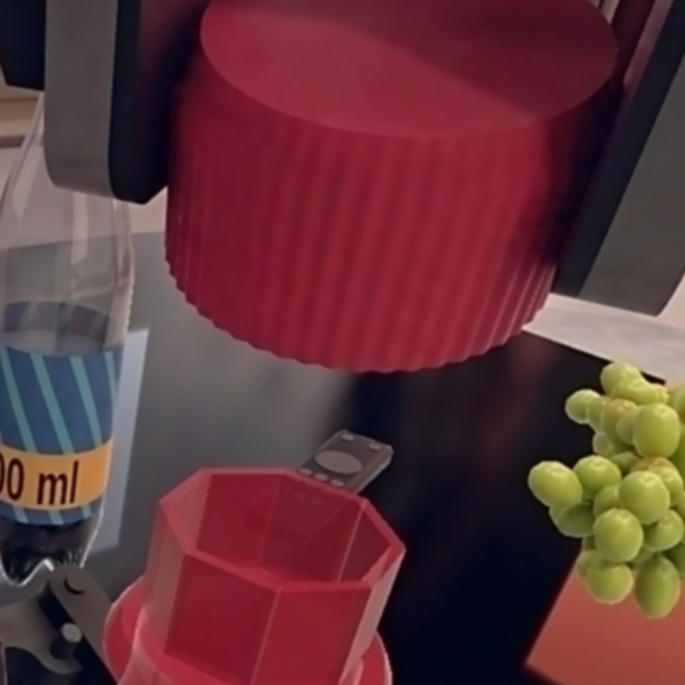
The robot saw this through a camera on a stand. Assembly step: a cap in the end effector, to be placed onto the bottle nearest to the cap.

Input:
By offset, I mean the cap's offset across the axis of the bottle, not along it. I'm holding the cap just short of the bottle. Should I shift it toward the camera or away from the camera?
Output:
I should shift it away from the camera.
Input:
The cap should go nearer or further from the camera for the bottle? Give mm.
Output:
Further, 4.7 mm.
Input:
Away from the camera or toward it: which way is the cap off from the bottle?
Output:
toward
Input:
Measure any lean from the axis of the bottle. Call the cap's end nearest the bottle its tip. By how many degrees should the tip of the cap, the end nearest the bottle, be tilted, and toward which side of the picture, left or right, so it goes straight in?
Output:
2° to the left
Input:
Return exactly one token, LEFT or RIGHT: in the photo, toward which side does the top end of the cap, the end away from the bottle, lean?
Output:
LEFT
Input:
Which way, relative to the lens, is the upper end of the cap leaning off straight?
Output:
Toward the lens
